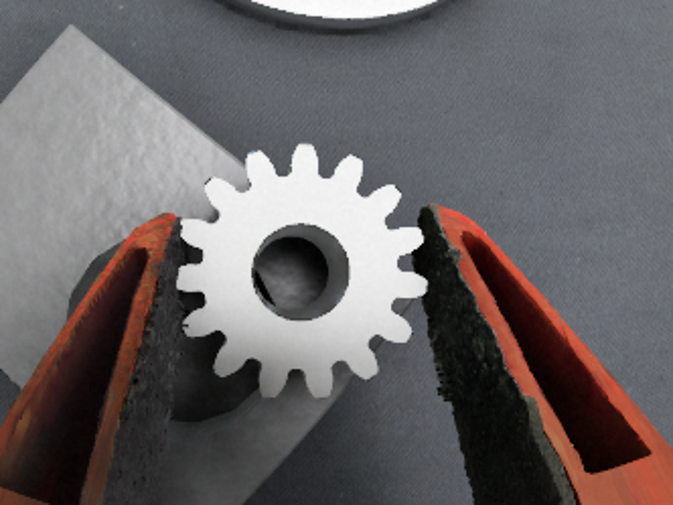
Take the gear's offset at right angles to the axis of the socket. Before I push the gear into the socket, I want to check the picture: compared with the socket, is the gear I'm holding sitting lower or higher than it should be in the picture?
higher
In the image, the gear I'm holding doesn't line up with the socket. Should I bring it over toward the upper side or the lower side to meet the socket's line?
lower
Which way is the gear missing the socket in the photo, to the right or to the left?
It's missing it to the right.
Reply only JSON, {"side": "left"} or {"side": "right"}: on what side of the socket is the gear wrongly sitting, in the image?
{"side": "right"}
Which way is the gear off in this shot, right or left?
It's off to the right.
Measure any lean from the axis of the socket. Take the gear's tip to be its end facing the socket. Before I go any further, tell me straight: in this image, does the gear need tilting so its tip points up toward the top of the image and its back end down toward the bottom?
Yes
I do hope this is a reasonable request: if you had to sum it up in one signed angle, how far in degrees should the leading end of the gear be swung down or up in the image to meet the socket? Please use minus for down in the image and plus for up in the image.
+2°
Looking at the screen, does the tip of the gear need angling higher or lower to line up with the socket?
Higher
